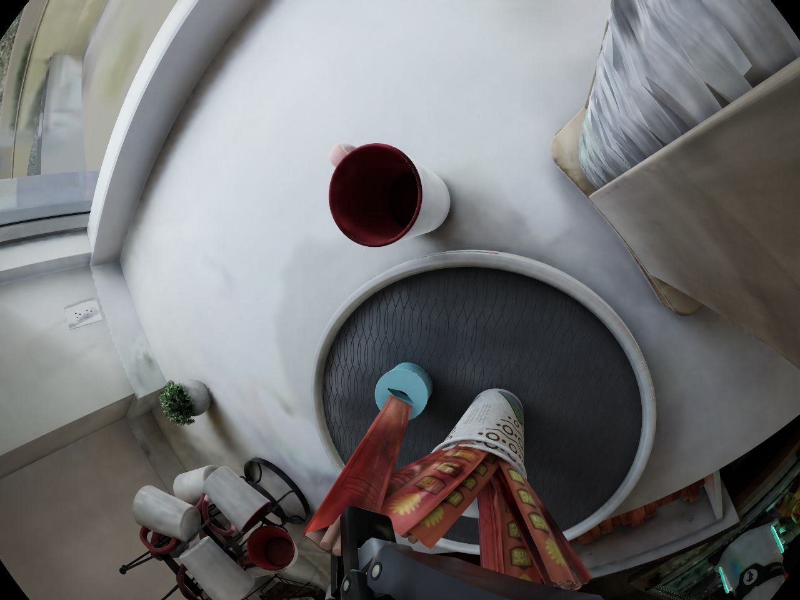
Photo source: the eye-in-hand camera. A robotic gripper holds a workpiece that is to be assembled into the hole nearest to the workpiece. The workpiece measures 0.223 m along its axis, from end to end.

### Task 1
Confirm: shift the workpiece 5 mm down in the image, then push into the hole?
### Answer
Not yet. That move goes the wrong way. Tilt the workpiece's tail end 5° up in the image, pivoting on its leading end. Move the workpiece 5 mm up in the image. Then slide it straight in.

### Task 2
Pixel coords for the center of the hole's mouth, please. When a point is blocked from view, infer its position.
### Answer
[401, 395]

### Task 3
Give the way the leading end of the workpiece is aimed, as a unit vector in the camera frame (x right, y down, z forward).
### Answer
[0.12, 0.03, 0.99]

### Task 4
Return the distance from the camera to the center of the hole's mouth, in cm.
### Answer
33.3 cm

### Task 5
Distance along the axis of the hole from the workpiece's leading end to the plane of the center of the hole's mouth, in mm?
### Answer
Unclear when looking along the axis: probably 0 to 19 mm. A side view would settle it.

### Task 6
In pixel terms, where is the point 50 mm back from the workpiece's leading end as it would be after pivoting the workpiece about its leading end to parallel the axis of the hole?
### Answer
[393, 411]

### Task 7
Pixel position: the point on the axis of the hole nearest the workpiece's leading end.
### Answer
[400, 395]

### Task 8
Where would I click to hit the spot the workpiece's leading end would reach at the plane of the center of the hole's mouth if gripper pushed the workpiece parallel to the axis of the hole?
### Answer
[401, 399]
